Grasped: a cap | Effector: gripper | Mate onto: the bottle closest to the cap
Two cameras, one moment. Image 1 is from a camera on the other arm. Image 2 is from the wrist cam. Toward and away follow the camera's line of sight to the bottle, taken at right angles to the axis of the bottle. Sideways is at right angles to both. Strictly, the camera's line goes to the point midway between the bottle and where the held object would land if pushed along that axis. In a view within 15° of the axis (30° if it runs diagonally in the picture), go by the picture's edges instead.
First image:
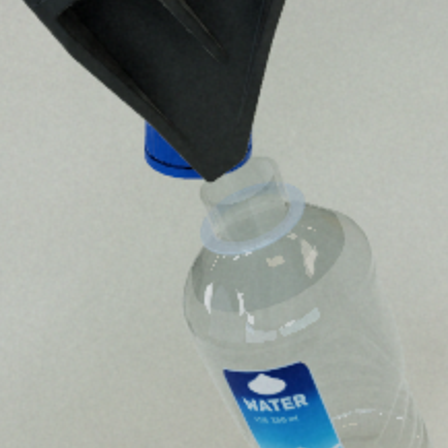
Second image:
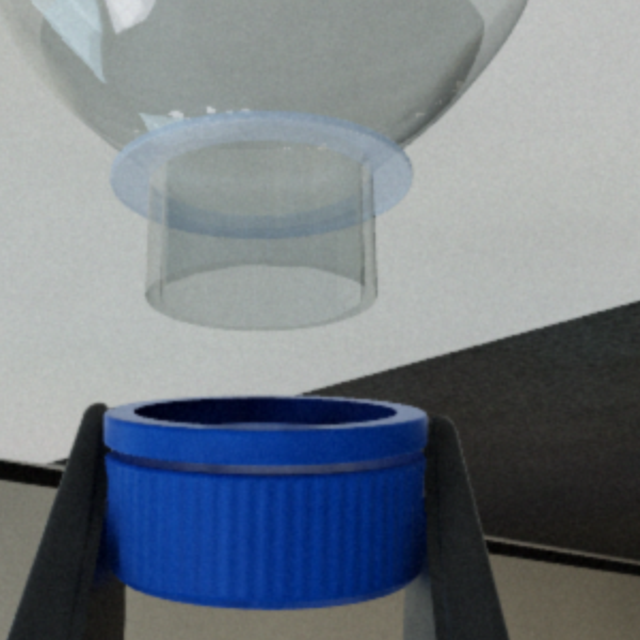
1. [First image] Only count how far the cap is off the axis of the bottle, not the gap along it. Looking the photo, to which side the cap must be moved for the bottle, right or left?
Right
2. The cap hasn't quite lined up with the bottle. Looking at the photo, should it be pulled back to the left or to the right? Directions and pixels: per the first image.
It should be pulled back to the right.
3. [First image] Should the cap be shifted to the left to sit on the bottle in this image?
No
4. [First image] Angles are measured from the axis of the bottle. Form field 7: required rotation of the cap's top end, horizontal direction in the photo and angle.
Left, 19.2°
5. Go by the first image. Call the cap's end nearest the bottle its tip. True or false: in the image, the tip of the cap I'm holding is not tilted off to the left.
False
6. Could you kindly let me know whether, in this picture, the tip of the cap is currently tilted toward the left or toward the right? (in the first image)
The tip is tilted toward the left.
